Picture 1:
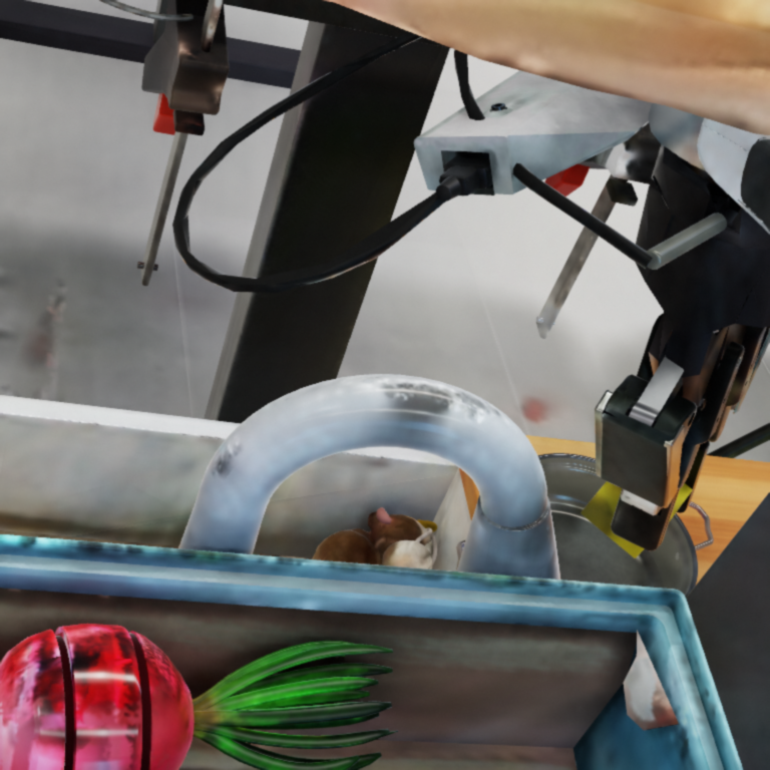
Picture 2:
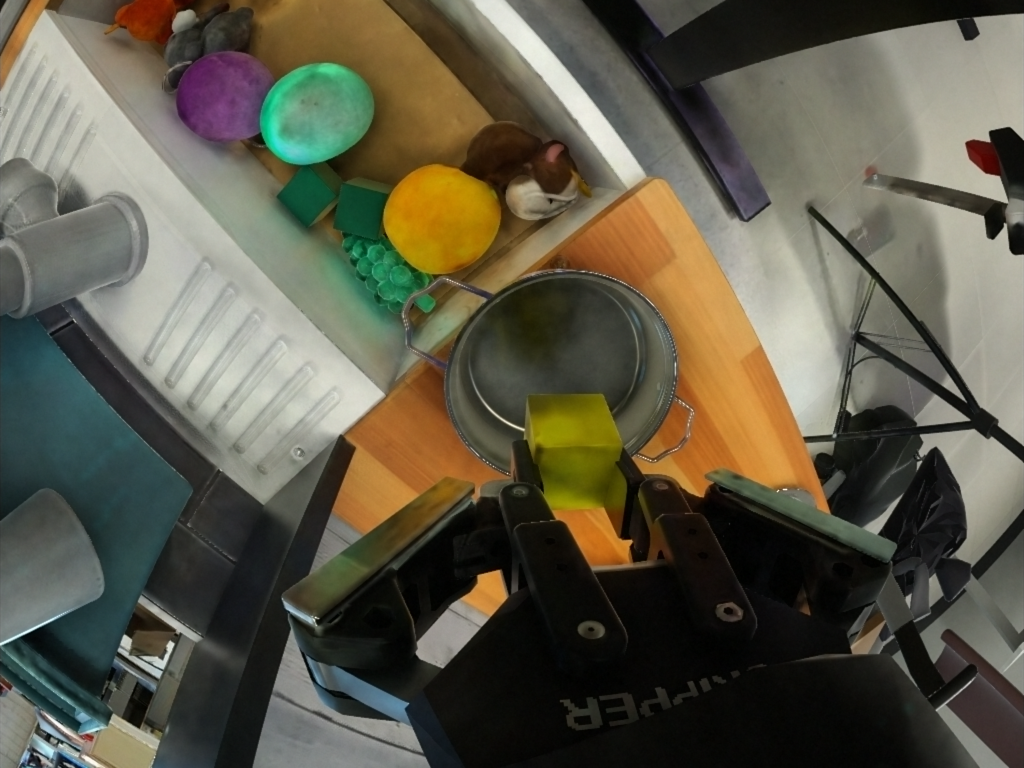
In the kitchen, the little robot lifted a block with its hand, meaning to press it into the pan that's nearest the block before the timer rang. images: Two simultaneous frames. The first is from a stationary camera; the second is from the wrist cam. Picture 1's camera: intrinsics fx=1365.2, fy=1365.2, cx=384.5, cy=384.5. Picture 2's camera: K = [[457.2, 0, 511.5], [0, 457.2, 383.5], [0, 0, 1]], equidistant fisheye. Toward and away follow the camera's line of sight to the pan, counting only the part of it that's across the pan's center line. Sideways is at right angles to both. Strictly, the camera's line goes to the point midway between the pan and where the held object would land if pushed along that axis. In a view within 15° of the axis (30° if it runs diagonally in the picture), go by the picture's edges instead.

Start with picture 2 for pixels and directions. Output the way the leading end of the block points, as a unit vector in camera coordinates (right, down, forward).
[-0.07, -0.55, 0.83]
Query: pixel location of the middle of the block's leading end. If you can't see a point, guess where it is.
(561, 426)
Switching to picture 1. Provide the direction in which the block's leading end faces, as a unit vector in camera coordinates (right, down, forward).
[-0.39, 0.64, 0.67]
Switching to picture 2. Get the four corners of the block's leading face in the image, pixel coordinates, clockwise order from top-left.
(526, 393), (603, 392), (591, 455), (522, 456)
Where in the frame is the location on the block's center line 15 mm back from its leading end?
(567, 452)
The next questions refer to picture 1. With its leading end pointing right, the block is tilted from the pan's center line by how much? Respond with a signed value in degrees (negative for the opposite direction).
-7
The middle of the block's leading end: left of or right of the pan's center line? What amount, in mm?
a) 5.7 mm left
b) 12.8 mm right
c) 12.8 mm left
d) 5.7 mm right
d
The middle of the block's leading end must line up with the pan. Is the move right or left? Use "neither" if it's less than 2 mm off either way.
Left
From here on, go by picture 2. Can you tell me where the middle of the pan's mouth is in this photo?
(566, 389)
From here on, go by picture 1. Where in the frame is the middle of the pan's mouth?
(596, 533)
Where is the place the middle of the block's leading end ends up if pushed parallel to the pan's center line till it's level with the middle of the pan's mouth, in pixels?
(603, 546)
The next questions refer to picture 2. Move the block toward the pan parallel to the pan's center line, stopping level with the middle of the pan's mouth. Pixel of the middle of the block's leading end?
(553, 402)
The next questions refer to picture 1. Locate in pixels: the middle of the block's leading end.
(620, 520)
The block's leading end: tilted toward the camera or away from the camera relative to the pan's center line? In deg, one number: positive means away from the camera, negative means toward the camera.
0
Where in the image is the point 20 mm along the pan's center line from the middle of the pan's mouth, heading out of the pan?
(613, 504)
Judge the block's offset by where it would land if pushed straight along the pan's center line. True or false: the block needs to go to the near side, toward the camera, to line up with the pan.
False
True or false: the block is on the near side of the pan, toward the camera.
True
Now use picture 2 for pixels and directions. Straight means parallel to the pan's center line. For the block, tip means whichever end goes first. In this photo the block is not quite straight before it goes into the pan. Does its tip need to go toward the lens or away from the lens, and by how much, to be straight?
Away from the lens, 7°
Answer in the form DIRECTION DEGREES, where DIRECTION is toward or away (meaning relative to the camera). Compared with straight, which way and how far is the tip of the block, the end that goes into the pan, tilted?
toward 7
